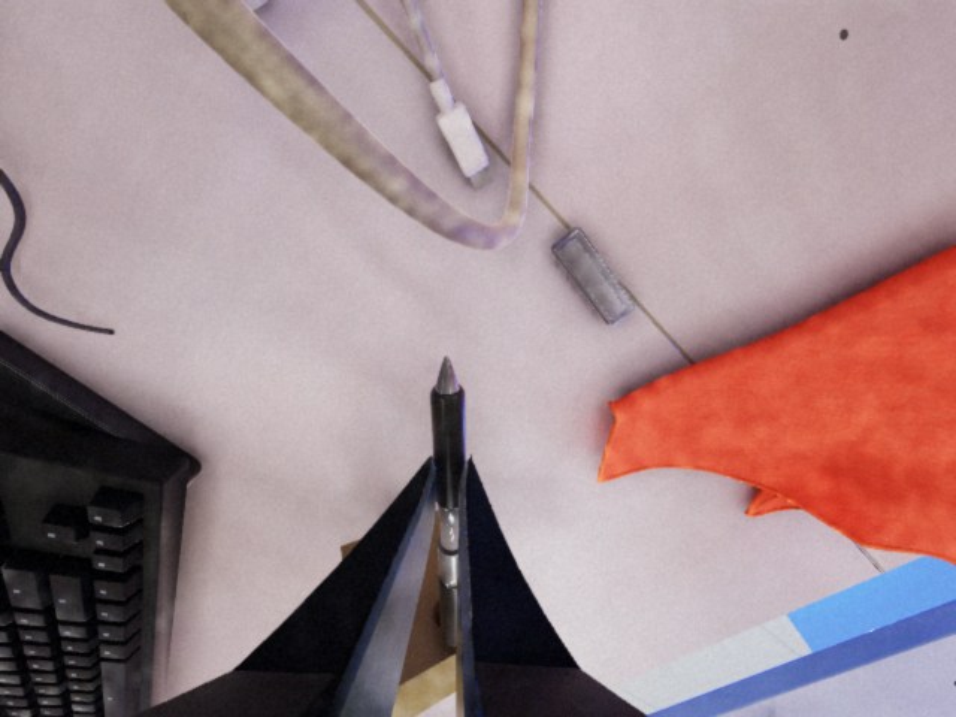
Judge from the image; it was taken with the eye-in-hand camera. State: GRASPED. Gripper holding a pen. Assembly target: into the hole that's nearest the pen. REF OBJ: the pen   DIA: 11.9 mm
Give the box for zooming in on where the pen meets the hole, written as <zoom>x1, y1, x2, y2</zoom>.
<zoom>390, 550, 540, 700</zoom>
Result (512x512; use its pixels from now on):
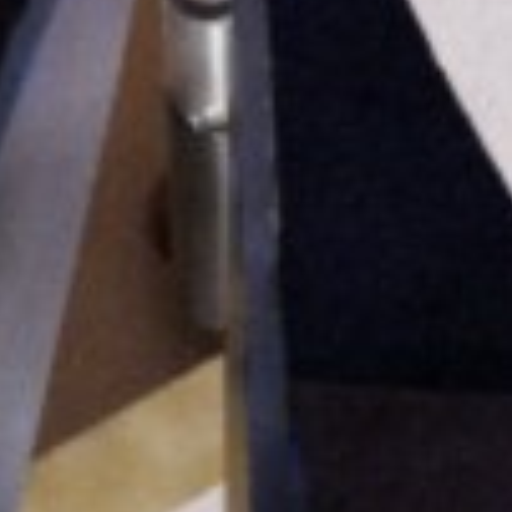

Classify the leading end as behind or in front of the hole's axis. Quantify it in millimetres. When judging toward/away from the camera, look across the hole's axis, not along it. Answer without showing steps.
8 mm in front

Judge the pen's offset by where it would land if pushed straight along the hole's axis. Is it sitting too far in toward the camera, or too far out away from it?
Too far in toward the camera

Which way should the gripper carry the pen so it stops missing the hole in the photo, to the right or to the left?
It should carry it to the left.

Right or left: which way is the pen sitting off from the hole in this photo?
right

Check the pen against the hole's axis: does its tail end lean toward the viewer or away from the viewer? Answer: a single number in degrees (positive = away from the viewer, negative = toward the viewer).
0
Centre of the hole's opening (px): (197, 212)
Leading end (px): (221, 279)
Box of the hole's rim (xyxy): [150, 162, 244, 267]
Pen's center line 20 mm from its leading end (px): (218, 184)
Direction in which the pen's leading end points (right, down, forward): [-0.01, 0.91, 0.42]
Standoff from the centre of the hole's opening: 1 mm
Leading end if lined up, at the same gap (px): (197, 210)
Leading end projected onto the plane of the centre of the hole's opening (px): (221, 281)
